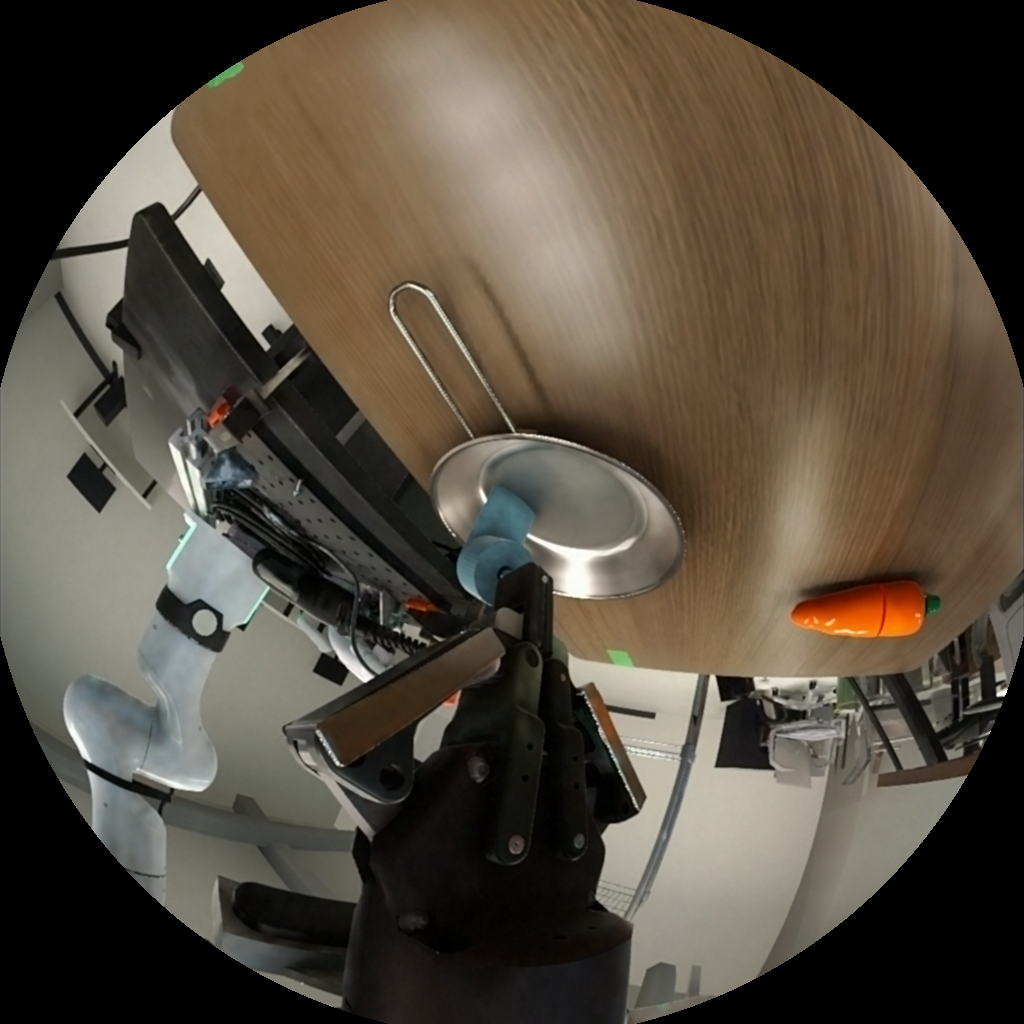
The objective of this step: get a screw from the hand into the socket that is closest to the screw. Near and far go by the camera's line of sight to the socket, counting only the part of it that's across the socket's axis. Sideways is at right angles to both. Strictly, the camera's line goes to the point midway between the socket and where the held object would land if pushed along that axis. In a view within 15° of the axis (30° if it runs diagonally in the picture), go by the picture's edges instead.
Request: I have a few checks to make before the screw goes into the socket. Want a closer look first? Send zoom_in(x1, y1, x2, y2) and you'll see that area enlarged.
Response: zoom_in(450, 530, 550, 630)
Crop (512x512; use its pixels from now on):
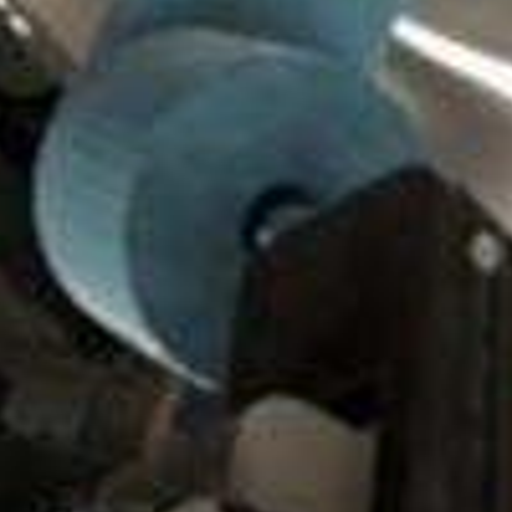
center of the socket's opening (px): (285, 229)
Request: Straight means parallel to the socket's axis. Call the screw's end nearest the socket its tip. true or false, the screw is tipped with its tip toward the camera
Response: true
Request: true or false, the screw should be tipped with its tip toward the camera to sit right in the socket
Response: false
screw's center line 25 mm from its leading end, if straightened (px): (424, 298)
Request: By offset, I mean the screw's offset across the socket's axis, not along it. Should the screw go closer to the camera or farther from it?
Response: Farther
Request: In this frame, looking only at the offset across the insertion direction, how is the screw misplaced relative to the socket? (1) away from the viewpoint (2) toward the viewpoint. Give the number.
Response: 2
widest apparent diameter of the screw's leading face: 63 px
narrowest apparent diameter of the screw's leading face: 53 px
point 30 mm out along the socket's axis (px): (454, 301)
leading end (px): (284, 237)
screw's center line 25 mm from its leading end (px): (459, 253)
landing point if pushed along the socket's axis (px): (265, 229)
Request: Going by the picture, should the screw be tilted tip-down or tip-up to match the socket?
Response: tip-up
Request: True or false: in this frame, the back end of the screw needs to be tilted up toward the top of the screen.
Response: False
